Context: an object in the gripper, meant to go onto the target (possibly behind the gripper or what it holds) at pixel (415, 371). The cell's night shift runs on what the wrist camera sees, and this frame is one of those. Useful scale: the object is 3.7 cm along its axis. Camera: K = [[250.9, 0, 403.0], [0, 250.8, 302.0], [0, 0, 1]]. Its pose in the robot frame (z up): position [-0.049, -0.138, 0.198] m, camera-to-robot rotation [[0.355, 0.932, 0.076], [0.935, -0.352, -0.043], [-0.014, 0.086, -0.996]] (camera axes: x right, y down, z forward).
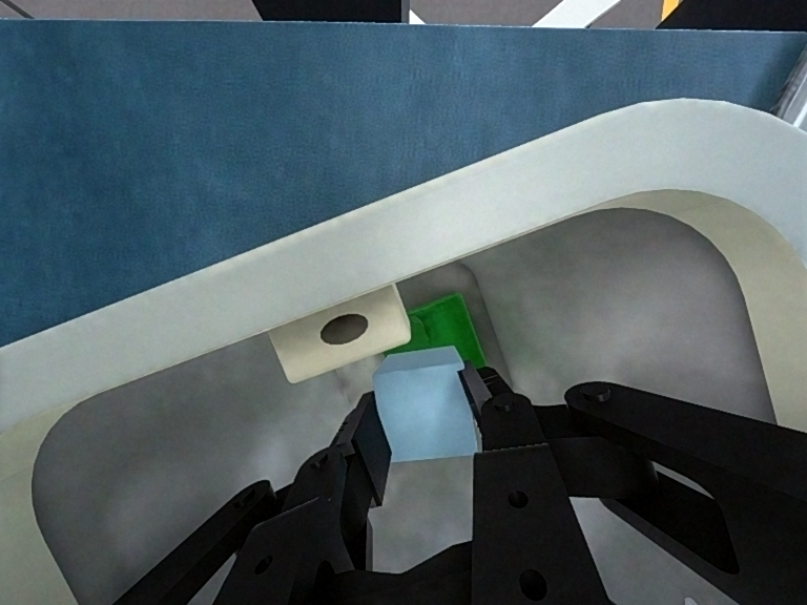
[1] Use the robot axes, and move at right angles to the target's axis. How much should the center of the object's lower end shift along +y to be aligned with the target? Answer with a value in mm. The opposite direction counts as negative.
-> -4.7
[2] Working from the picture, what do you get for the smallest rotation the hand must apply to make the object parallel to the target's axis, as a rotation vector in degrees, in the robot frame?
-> [-3, 6, 0]
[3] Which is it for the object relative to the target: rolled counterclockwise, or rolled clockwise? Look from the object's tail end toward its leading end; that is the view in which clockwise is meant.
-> Clockwise
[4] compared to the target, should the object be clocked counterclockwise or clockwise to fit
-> counterclockwise
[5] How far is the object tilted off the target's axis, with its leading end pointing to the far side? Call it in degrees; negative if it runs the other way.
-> 5
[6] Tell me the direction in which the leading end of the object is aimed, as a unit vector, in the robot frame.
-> [0.11, 0.06, -0.99]
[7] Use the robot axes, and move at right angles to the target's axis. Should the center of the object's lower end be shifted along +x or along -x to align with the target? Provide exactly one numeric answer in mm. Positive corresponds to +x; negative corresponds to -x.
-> -1.2
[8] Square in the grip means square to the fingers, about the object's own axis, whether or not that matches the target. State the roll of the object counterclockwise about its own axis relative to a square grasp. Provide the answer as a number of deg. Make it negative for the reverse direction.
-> -11
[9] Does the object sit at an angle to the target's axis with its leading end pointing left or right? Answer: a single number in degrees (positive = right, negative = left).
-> 5
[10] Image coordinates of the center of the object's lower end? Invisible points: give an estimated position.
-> (425, 382)
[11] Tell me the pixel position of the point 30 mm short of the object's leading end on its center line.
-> (424, 406)
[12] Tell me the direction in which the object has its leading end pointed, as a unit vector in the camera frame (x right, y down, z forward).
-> [0.11, -0.01, 0.99]
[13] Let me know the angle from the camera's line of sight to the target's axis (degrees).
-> 20°
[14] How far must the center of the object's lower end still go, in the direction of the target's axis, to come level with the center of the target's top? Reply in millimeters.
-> 17.1 mm
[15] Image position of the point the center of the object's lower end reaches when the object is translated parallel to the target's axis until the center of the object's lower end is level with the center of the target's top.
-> (423, 371)
